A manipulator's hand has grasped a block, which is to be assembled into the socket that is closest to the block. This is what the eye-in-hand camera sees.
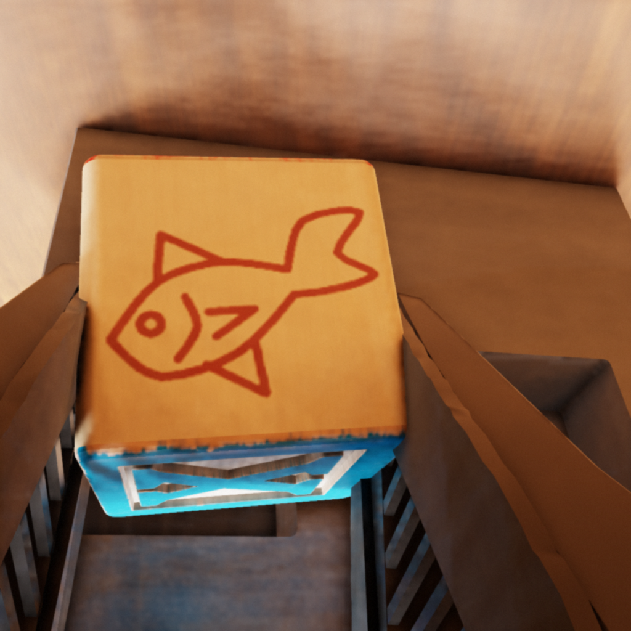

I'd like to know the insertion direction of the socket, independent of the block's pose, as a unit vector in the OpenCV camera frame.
[-0.19, 0.60, 0.78]
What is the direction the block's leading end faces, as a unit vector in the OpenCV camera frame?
[-0.18, 0.42, 0.89]
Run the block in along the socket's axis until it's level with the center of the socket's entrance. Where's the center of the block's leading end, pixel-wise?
(219, 427)
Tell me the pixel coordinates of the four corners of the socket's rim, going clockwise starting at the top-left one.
(81, 326), (289, 339), (297, 536), (44, 534)
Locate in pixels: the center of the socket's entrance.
(182, 424)
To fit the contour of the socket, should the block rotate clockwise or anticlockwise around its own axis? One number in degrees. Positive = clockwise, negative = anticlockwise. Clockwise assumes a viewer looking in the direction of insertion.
5
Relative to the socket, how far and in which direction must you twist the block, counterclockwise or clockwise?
Twist it 5° clockwise.
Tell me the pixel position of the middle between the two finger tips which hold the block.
(241, 324)
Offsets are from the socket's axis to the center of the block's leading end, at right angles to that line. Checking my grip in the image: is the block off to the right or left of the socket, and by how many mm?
Right, 5.2 mm
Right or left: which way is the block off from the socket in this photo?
It's off to the right.
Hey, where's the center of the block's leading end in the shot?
(226, 390)
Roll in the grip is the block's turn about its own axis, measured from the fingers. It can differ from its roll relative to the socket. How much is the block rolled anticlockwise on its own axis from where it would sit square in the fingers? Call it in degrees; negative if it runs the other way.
7
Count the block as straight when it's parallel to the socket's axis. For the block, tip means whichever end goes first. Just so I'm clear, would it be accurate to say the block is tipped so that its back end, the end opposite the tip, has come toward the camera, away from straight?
Yes
